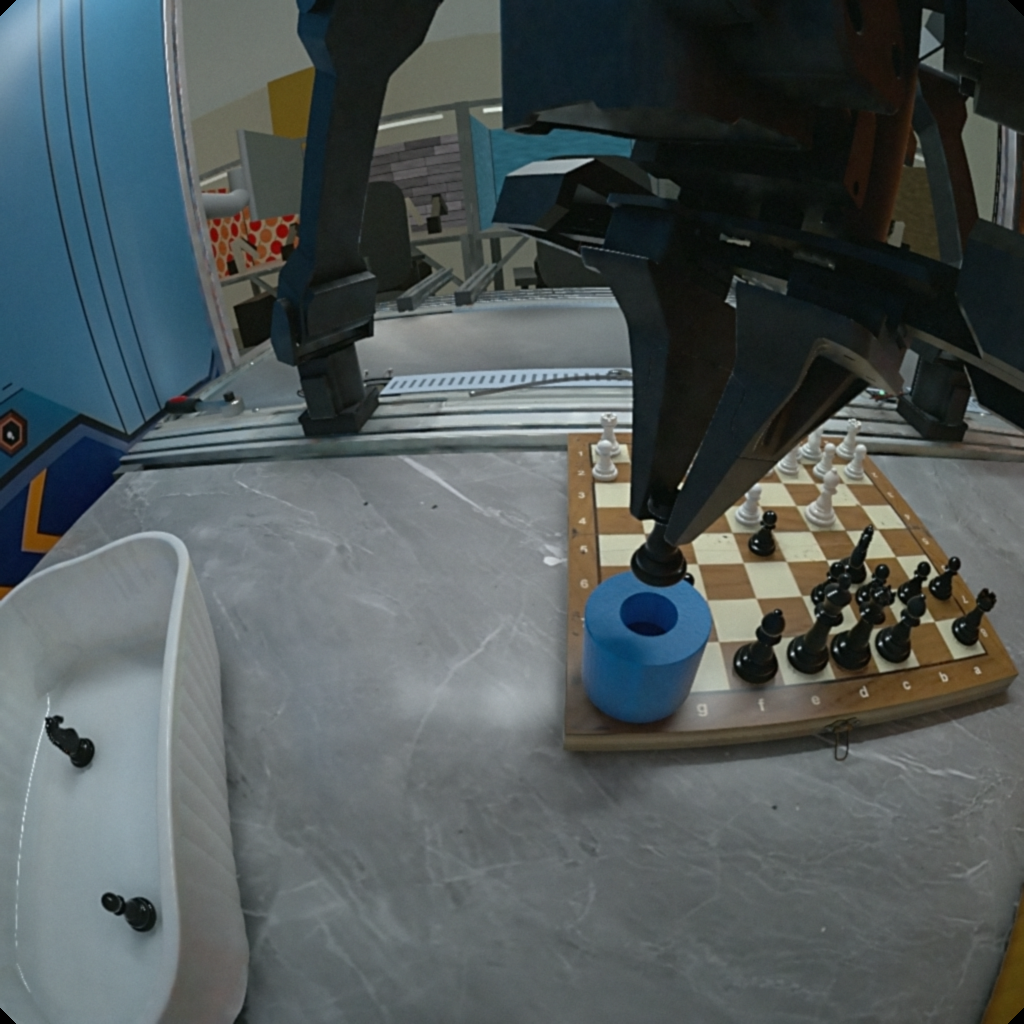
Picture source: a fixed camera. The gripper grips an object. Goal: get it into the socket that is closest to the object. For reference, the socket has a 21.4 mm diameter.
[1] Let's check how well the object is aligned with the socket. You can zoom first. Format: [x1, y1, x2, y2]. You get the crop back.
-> [550, 480, 800, 730]
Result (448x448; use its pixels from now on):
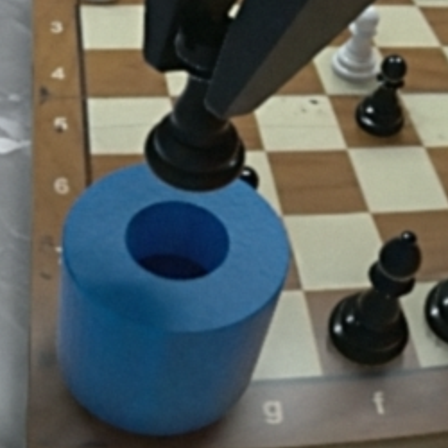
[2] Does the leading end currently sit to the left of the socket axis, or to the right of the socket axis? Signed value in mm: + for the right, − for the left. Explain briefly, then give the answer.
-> Leading end at (193, 159), socket at (177, 239)
Gap along the axis ≈ 24.7 mm
Pushed straight in, it lands at (178, 250)
Its miss has a component of 2.8 px to the right
Scale that way ≈ 4.97 px/mm
Offset = 2.8 / 4.97 = 0.6 mm
So: 0.6
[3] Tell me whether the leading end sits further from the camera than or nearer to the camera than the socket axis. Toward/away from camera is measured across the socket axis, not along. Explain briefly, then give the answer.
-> Leading end at (193, 159), socket at (177, 239)
Gap along the axis ≈ 24.7 mm
Pushed straight in, it lands at (178, 250)
Its miss has a component of 11.1 px nearer to the camera
Scale that way ≈ 3.74 px/mm
Offset = 11.1 / 3.74 = 3.0 mm
So: nearer
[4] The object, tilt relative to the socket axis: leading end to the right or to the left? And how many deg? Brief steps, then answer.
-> Leading end at (193, 159)
20 mm back along its center line: (207, 70)
If it were straight, that would be at (207, 69)
The difference has a component of 0.6 px to the right
At about 6.01 px/mm, that's 0.6 / 6.01 = 0.1 mm
Its rear end leans asin(0.1 / 20) = 0° that way
So: 0°
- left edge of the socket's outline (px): (125, 230)
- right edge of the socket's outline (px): (229, 247)
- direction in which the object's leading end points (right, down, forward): [0.07, 0.80, 0.59]
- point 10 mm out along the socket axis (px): (183, 204)
